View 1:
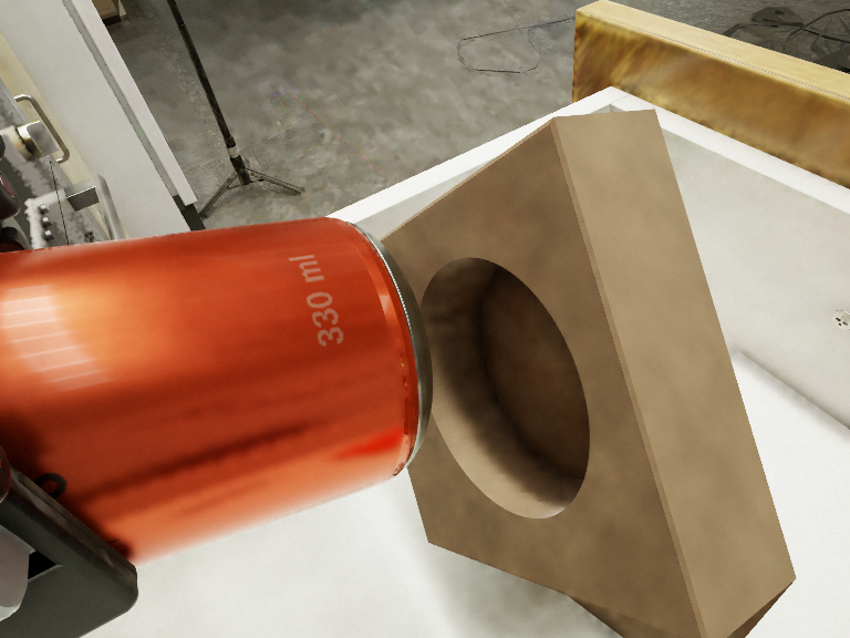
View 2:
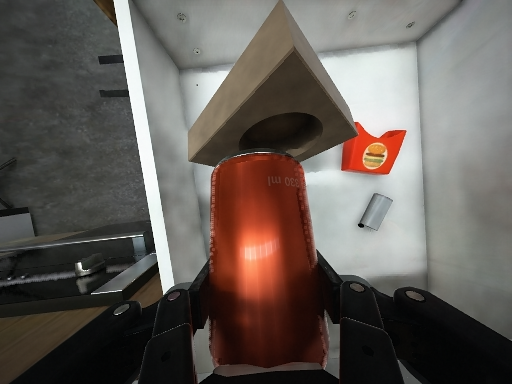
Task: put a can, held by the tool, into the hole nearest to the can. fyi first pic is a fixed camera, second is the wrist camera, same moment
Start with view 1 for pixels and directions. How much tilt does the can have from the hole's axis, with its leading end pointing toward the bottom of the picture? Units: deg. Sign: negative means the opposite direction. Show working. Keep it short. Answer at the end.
Leading end at (383, 342)
50 mm back along its center line: (171, 391)
If it were straight, that would be at (174, 401)
The difference has a component of 11.0 px toward the top of the picture
At about 4.7 px/mm, that's 11.0 / 4.7 = 2.3 mm
Its back end leans asin(2.3 / 50) = 3° that way, so its leading end points toward the bottom of the picture
Answer: 3

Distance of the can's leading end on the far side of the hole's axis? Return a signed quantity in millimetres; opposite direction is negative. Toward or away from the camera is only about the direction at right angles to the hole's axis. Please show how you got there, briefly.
View 1: leading end at (383, 342), hole at (487, 388)
View 2: leading end at (256, 165), hole at (279, 143)
Let g be the gap along the axis, d the offset away from view 1's camera, and s the offset downward in view 1
s ≈ -18.9 mm
In view 1 it looks 20.7 mm out along the axis: 0.84 g + 0.54 d + 0.04 s = 20.7
In view 2 it looks -19.7 mm across the axis (right is positive): -0.81 d + 0.58 s = -19.7
Solving: g = 18.6 mm, d = 10.8 mm
Answer: 10.8

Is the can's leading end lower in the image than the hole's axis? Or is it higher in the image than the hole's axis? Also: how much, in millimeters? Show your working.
Leading end at (383, 342), hole at (487, 388)
Gap along the axis ≈ 18.7 mm
Pushed straight in, it lands at (444, 325)
Its miss has a component of 73.3 px toward the top of the picture
Scale that way ≈ 3.87 px/mm
Offset = 73.3 / 3.87 = 18.9 mm
Answer: higher, 18.9 mm

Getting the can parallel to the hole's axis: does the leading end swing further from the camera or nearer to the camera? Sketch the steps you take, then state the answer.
If it were straight, the can would be seen about 65° from end-on
It's seen about 68° from end-on
Its back end leans 68 - 65 = 3° further from the camera, so its leading end points nearer to the camera
Answer: further
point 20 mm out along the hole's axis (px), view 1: (420, 413)
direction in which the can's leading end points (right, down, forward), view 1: [0.87, -0.19, 0.45]
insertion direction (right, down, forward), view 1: [0.84, -0.23, 0.49]
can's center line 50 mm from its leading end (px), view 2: (261, 234)
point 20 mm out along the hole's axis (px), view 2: (283, 166)
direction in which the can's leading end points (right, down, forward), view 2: [-0.07, -0.97, 0.25]
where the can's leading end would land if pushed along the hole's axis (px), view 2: (253, 144)
